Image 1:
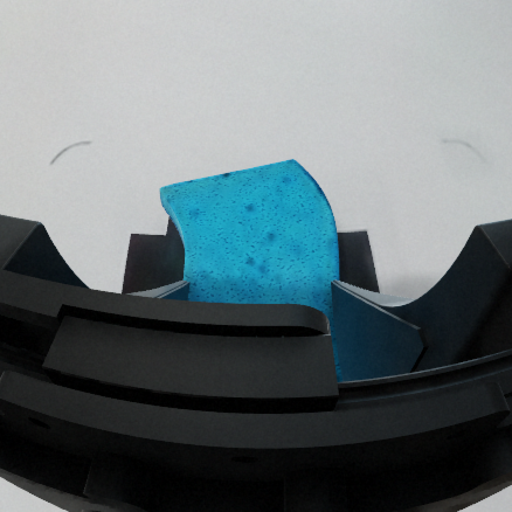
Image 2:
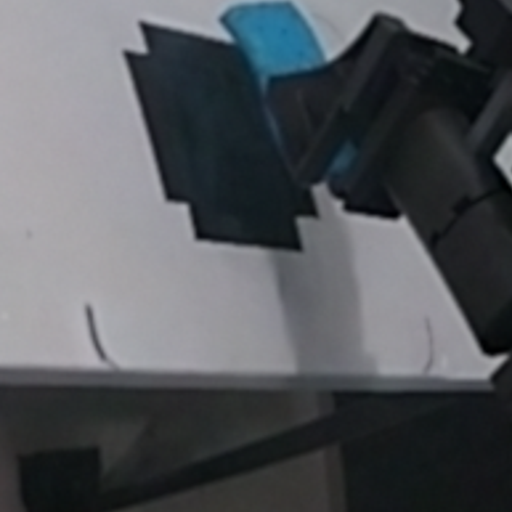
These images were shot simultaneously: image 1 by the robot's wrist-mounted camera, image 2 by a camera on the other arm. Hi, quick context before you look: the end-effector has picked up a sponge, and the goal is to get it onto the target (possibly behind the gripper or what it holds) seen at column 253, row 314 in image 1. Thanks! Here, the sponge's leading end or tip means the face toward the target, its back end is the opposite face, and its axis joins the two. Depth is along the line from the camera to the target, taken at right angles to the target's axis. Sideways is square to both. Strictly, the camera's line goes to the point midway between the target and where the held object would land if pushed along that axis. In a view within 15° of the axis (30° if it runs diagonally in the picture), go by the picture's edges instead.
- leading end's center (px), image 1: [257, 295]
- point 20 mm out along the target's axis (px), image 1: [255, 304]
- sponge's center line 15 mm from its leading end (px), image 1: [260, 283]
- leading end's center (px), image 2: [289, 96]
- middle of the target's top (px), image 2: [227, 134]
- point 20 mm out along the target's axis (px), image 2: [246, 118]
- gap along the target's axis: 61 mm
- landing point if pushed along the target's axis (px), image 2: [229, 145]
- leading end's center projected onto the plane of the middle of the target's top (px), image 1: [250, 328]

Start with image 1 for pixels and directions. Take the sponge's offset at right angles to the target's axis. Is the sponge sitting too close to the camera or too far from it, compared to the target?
Too close

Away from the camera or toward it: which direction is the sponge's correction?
Away from the camera.

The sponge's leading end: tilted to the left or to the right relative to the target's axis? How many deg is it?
left, 0.4°
